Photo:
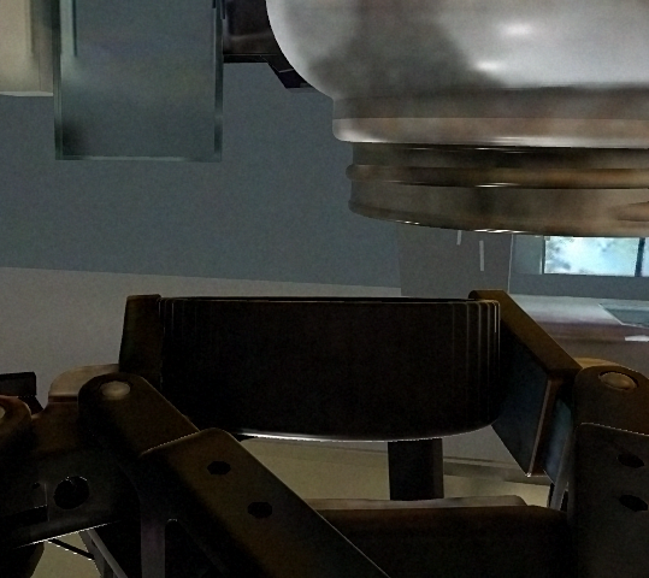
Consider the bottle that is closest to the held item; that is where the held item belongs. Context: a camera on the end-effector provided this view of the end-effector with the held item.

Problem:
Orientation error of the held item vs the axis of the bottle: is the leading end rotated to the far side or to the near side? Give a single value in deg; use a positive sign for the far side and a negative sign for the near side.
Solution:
10.4
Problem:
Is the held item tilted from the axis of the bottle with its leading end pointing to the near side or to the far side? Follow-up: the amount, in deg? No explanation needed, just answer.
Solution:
far side, 10.4°
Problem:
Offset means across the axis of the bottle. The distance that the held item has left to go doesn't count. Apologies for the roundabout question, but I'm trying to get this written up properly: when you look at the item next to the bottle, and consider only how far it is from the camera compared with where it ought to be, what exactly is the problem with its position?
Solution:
It's too far from the camera
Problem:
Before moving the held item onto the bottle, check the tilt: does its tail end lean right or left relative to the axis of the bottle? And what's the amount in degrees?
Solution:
right, 3.8°
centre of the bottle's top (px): (513, 216)
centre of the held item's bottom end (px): (321, 298)
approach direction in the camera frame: [0.02, -0.98, -0.20]
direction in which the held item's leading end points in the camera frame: [0.01, -1.00, -0.01]
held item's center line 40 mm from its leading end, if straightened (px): (311, 480)
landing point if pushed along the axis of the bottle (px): (327, 204)
